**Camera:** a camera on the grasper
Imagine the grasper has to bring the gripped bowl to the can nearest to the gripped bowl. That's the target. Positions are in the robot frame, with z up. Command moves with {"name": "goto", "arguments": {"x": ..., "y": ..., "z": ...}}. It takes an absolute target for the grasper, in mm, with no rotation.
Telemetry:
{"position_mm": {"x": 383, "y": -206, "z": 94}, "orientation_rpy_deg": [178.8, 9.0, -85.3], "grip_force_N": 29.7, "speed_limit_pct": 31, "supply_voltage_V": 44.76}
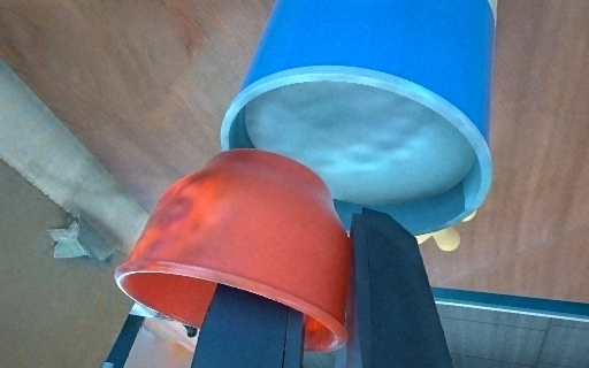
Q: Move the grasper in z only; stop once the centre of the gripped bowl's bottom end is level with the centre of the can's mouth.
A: {"name": "goto", "arguments": {"x": 383, "y": -206, "z": 85}}
